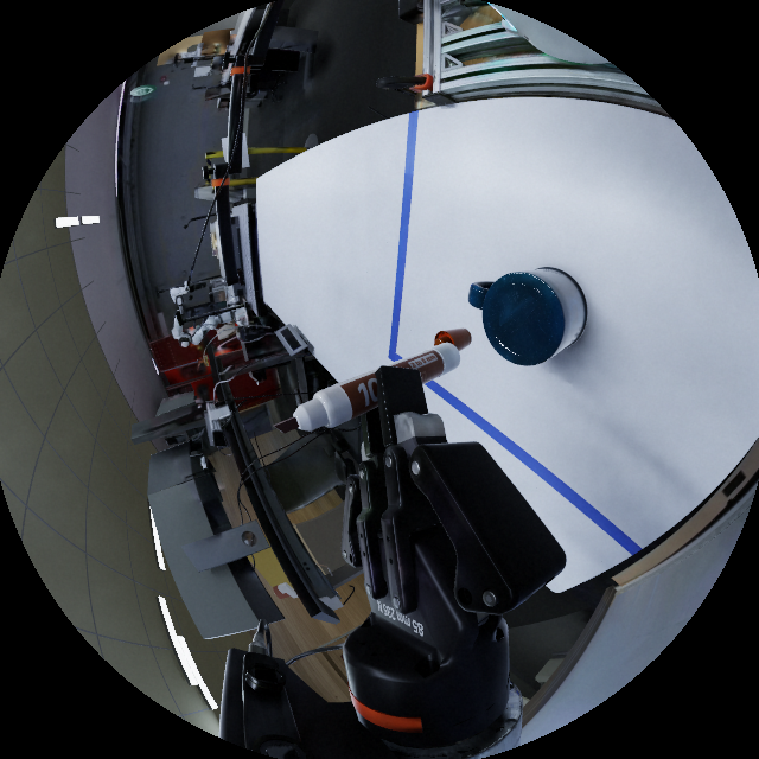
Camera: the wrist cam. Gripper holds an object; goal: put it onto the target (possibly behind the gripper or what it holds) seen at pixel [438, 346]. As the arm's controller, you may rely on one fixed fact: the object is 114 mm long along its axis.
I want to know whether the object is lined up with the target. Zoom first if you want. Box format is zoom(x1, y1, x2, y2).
zoom(370, 310, 490, 430)
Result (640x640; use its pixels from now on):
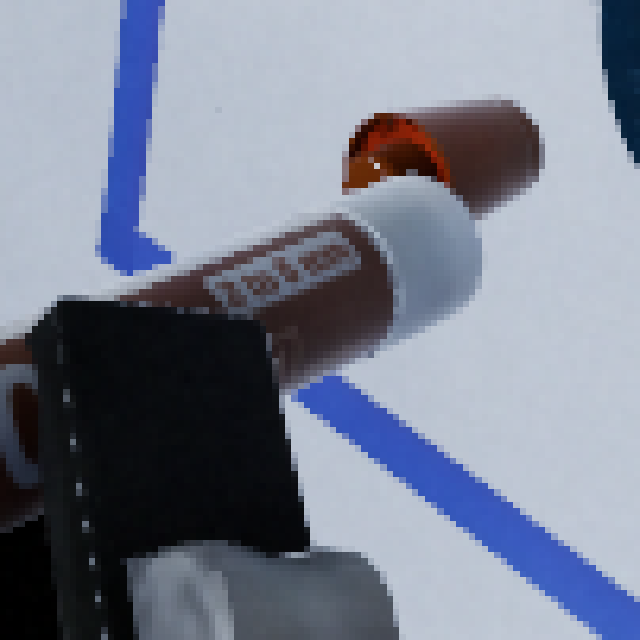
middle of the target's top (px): [368, 194]
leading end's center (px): [421, 247]
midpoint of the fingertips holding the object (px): [96, 372]
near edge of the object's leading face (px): [478, 227]
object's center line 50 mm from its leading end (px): [116, 378]
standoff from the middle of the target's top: 3.4 mm
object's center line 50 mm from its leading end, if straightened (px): [88, 379]
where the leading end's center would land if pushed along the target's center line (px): [439, 240]
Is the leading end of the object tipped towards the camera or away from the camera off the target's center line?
away
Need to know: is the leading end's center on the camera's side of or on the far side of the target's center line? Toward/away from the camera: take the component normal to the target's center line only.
camera's side
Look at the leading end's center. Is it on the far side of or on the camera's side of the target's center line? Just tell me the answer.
camera's side
